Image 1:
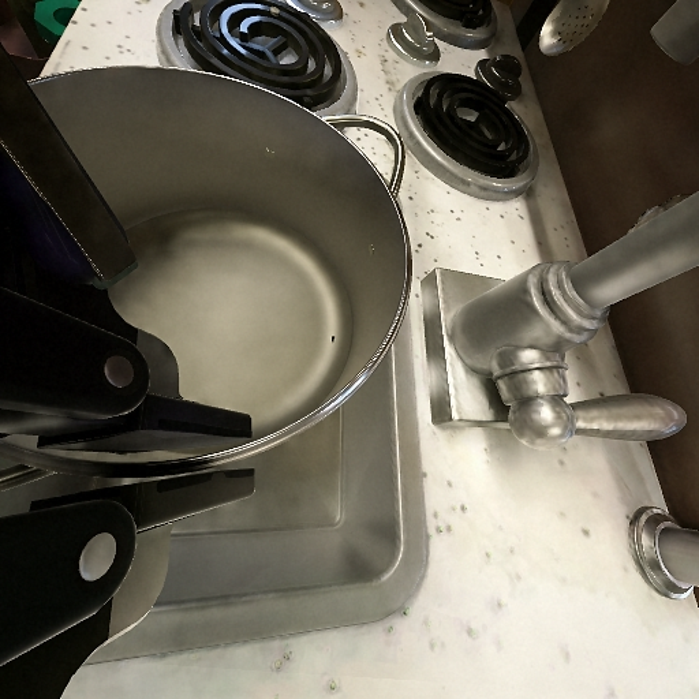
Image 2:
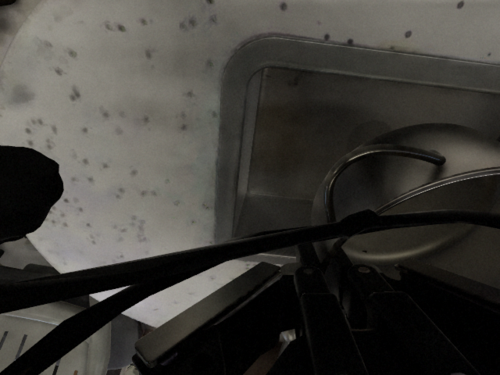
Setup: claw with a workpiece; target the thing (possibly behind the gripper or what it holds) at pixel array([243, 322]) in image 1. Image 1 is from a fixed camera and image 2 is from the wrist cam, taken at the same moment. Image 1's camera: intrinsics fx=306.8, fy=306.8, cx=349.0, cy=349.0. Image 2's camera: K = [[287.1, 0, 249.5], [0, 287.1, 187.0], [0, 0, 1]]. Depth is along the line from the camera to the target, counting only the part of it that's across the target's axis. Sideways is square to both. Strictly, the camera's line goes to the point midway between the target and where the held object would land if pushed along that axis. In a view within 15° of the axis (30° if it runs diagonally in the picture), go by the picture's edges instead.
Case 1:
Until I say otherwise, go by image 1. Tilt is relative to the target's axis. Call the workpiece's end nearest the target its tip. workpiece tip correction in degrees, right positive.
-4

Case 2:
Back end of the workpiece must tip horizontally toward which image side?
Right

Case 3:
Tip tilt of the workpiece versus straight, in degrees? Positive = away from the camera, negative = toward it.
-3°

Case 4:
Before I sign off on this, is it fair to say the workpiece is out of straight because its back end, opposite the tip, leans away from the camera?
Yes

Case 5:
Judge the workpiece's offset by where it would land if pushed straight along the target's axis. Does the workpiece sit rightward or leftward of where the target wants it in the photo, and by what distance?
Leftward, 8.3 mm

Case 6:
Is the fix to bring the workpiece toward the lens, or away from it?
Away from the lens, 2.6 mm.
